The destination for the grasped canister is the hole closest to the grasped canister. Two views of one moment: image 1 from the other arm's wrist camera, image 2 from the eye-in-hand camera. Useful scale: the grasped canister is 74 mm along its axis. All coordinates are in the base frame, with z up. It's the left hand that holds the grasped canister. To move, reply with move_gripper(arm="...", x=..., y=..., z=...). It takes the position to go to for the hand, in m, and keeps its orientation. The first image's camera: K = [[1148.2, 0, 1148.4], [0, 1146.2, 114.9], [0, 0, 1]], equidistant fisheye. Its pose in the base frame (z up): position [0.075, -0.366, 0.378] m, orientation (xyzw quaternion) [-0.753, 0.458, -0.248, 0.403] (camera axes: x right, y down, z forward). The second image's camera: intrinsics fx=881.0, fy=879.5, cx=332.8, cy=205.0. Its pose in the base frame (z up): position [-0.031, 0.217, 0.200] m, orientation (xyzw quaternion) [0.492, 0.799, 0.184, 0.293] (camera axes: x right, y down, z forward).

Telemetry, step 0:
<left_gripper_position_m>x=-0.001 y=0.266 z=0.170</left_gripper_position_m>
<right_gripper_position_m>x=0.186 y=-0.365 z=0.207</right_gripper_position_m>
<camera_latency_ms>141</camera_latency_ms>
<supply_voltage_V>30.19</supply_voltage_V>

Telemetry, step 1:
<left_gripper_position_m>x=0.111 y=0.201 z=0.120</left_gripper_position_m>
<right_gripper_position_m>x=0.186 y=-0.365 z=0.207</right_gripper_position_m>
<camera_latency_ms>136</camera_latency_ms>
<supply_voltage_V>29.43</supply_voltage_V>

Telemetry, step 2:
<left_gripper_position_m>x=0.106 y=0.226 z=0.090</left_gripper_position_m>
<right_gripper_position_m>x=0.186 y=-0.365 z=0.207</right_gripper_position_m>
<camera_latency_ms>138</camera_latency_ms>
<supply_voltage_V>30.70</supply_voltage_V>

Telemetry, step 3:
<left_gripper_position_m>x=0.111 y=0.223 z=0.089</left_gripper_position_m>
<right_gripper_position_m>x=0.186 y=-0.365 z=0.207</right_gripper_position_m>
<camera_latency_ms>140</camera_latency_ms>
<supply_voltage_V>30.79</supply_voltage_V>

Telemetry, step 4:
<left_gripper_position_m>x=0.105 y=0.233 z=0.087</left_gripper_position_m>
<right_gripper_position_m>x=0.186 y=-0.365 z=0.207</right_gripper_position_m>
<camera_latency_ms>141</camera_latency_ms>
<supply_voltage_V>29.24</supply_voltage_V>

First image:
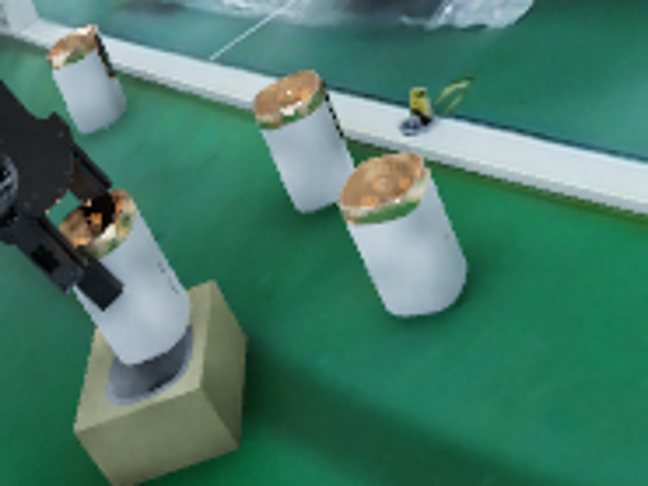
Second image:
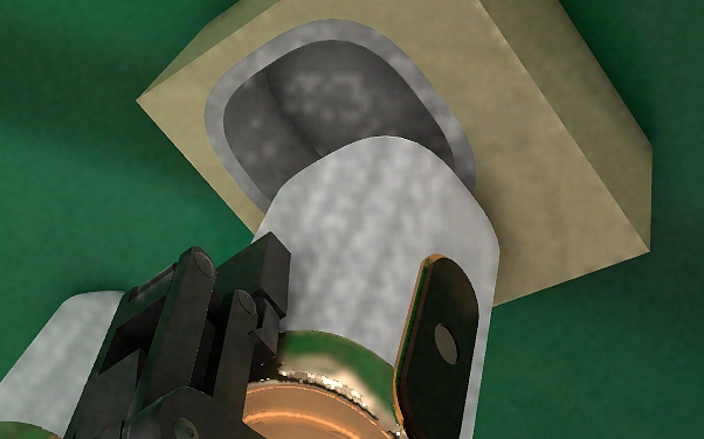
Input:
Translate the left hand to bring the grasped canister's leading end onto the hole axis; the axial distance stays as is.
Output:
move_gripper(arm="left", x=0.091, y=0.214, z=0.087)

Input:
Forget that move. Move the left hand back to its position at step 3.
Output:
move_gripper(arm="left", x=0.111, y=0.223, z=0.089)

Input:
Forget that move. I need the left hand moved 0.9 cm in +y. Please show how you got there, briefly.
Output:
Now at x=0.105 y=0.233 z=0.087
Move by x=0.000 y=0.009 z=0.000
x: 0.105 + 0.000 = 0.105
y: 0.233 + 0.009 = 0.242
z: 0.087 + 0.000 = 0.087
Final answer: move_gripper(arm="left", x=0.105, y=0.242, z=0.087)
